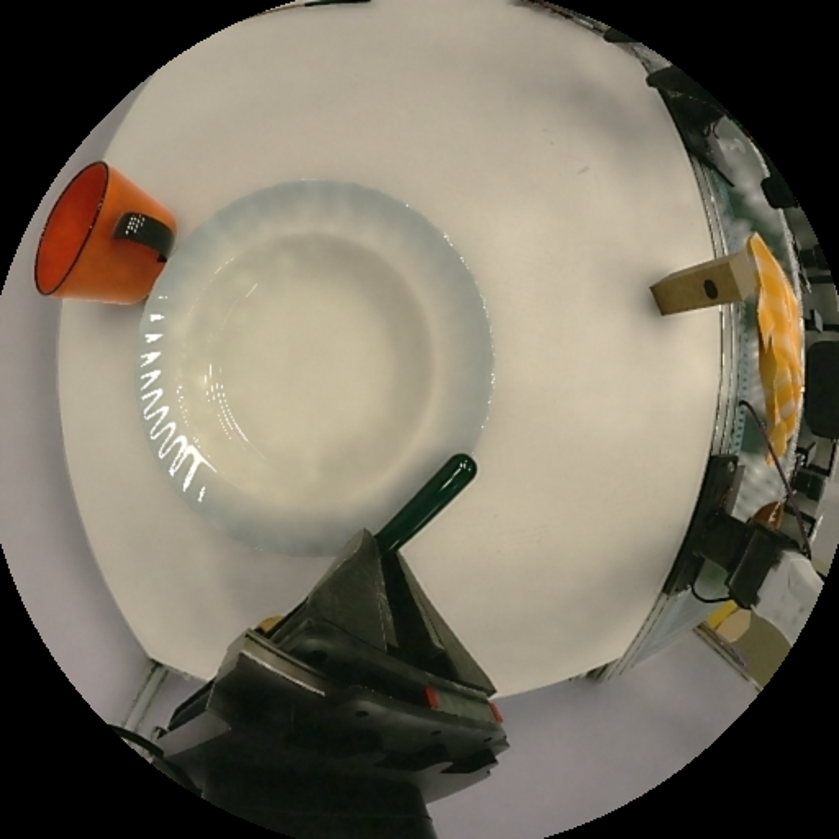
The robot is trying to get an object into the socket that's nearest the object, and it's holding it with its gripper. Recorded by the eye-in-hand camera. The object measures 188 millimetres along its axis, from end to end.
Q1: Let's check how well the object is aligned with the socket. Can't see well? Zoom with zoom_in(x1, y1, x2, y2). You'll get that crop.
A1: zoom_in(330, 110, 830, 610)
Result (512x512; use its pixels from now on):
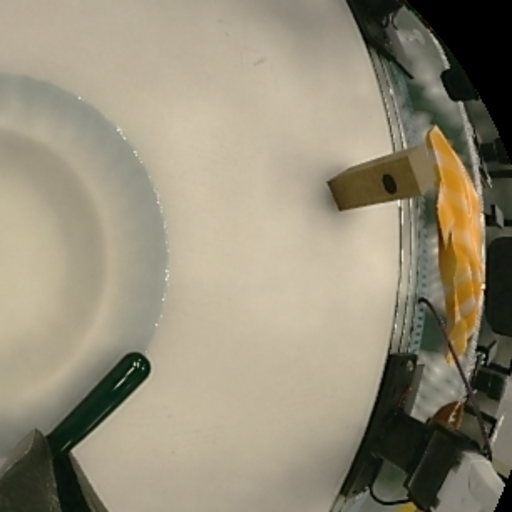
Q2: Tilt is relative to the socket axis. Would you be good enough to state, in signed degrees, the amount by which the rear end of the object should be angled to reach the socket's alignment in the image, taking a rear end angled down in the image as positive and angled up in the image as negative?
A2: -15°
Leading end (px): (145, 356)
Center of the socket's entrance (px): (389, 184)
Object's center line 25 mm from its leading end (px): (104, 398)
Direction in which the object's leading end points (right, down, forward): [0.70, -0.71, 0.05]
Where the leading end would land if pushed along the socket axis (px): (389, 183)
